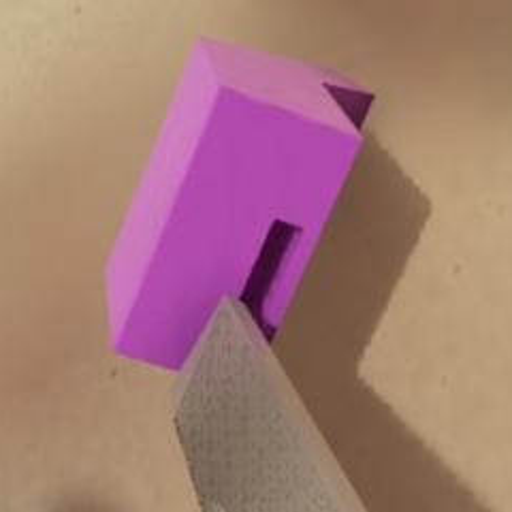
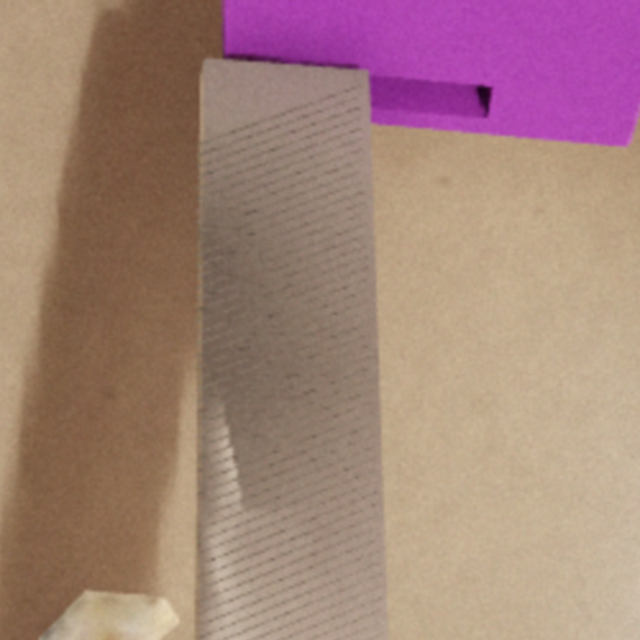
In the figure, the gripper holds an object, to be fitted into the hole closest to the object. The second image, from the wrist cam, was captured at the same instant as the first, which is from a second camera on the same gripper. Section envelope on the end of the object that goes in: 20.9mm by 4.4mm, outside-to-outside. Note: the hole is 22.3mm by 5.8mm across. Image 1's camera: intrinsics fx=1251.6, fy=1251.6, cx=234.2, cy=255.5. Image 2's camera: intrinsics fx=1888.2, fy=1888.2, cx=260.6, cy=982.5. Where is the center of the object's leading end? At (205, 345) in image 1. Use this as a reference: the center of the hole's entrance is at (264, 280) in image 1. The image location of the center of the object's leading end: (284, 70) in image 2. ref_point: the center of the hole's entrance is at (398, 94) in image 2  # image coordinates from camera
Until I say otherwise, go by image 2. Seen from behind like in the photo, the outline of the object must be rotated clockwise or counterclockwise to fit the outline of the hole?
counterclockwise

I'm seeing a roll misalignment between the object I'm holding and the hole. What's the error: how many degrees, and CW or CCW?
10° CW

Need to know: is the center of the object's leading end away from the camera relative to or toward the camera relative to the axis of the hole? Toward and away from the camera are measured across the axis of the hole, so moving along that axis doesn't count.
Toward

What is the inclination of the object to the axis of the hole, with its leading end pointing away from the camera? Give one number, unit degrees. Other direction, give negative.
-1

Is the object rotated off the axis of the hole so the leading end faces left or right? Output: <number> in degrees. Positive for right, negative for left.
-5

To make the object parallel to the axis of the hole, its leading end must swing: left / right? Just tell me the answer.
Right
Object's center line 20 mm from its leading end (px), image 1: (225, 391)
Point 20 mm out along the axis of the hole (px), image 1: (283, 329)
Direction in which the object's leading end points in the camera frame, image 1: [-0.18, -0.30, 0.94]
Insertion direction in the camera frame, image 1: [-0.13, -0.37, 0.92]
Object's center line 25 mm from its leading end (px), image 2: (284, 260)
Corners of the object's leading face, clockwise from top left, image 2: (204, 48), (369, 69), (361, 91), (199, 70)
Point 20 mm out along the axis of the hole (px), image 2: (385, 239)
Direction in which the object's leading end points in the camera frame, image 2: [0.00, -0.98, 0.20]
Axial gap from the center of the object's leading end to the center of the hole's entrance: 2.8 mm
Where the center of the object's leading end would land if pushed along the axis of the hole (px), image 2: (286, 49)
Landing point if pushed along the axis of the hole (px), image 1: (203, 338)
